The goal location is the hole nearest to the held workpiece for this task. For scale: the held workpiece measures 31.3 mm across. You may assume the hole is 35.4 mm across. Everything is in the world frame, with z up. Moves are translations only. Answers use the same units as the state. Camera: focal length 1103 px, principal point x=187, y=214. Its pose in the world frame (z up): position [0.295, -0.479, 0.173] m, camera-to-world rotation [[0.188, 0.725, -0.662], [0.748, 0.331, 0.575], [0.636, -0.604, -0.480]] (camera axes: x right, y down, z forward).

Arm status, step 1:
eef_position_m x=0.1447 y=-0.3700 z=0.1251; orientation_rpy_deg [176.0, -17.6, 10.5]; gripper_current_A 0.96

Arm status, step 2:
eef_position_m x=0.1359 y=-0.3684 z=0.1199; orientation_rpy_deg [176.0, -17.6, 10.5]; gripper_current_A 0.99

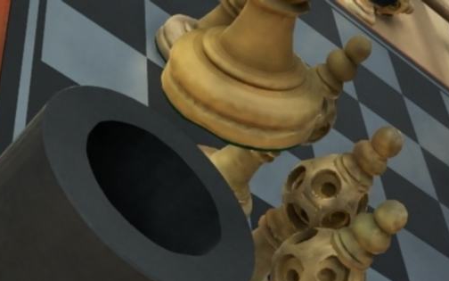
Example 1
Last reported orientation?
[176.0, -17.6, 10.5]
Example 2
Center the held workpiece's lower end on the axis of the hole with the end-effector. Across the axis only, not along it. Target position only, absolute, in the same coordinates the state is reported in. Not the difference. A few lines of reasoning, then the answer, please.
Now at x=0.1359 y=-0.3684 z=0.1199
Move by x=0.0006 y=-0.0003 z=0.0000
x: 0.1359 + 0.0006 = 0.1365
y: -0.3684 - 0.0003 = -0.3687
z: 0.1199 + 0.0000 = 0.1199
Answer: x=0.1365 y=-0.3687 z=0.1199
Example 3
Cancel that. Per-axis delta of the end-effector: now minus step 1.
x=-0.0088 y=0.0016 z=-0.0052
